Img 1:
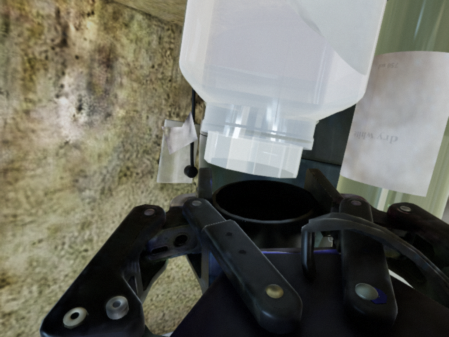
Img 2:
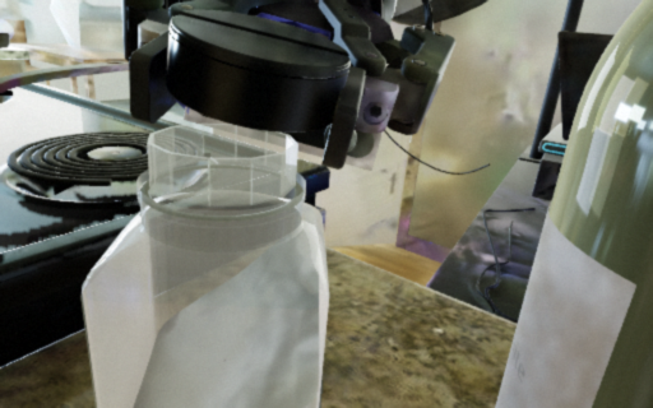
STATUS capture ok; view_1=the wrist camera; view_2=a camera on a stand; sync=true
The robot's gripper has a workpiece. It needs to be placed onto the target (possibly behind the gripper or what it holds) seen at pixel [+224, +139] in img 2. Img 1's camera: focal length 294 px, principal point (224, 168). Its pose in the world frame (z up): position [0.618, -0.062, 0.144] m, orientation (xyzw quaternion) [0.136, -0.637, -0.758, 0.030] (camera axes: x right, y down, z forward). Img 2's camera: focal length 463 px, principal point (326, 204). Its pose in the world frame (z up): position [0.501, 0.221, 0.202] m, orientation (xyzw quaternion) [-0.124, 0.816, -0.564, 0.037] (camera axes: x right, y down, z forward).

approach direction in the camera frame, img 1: [0.17, -0.97, -0.15]
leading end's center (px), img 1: (263, 197)
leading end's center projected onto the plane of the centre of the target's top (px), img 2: (253, 140)
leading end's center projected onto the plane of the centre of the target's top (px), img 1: (269, 170)
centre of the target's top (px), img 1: (250, 166)
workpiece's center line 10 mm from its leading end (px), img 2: (259, 65)
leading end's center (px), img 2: (254, 95)
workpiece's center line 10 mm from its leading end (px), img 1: (262, 215)

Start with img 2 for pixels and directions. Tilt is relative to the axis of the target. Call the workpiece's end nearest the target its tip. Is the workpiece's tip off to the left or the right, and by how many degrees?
The left, 7°

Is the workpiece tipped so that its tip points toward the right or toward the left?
Its tip points toward the left.
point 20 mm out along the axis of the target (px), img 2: (224, 77)
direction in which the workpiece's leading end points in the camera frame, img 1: [0.00, -0.95, -0.31]

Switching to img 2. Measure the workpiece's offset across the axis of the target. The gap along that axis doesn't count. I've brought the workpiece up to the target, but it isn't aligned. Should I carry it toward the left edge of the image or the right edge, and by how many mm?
The left edge, 9.7 mm

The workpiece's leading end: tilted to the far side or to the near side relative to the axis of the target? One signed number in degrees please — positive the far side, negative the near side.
+11

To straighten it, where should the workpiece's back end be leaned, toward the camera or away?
It should be leaned away from the camera.
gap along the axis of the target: 14.7 mm
